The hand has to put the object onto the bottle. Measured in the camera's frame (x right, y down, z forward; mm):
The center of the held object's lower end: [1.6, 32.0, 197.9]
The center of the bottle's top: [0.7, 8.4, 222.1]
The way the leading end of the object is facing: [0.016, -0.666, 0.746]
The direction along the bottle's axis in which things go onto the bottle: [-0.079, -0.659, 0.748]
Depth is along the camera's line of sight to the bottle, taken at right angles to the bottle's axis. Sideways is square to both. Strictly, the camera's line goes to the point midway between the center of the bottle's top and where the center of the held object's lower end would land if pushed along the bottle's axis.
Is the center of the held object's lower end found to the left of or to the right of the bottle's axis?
left

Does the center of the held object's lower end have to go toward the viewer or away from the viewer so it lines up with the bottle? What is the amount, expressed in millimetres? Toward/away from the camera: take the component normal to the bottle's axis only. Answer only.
1.5 mm toward

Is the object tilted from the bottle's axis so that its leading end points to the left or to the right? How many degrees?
5 degrees right
